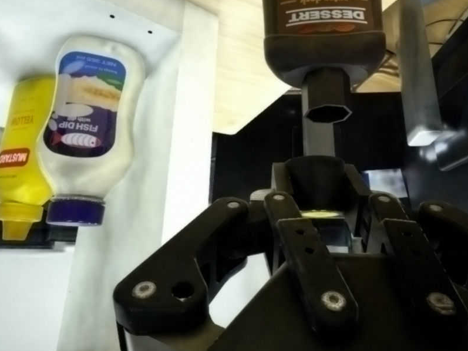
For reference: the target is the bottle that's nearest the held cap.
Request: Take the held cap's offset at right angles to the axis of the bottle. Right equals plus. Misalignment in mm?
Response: -8.5 mm
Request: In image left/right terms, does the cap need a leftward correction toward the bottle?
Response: No
